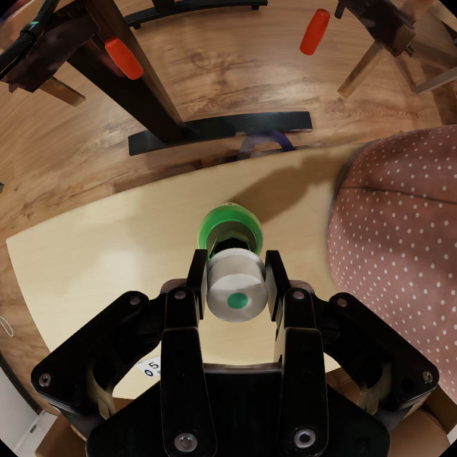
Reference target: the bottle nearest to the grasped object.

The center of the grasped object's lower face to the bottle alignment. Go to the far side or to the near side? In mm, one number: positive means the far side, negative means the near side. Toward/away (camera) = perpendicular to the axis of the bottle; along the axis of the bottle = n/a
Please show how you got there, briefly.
Leading end at (234, 276), bottle at (232, 258)
Gap along the axis ≈ 14.6 mm
Pushed straight on, it lands at (233, 268)
Its miss has a component of 10.3 px to the far side
Scale that way ≈ 1.5 px/mm
Offset = 10.3 / 1.5 = 6.9 mm
So: -6.9

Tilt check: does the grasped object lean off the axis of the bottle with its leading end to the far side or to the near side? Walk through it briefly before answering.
Leading end at (234, 276)
20 mm back along its center line: (237, 296)
If it were straight, that would be at (236, 290)
The difference has a component of 6.5 px to the far side
At about 1.82 px/mm, that's 6.5 / 1.82 = 3.6 mm
Its rear end leans asin(3.6 / 20) = 10° that way, so its leading end points to the near side
So: near side

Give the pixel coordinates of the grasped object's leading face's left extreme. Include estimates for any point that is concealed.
(203, 279)

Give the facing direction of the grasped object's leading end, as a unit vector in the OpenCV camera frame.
[-0.04, -0.31, 0.95]

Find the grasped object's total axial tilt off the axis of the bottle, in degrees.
10

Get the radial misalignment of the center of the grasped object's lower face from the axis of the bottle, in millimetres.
6.9
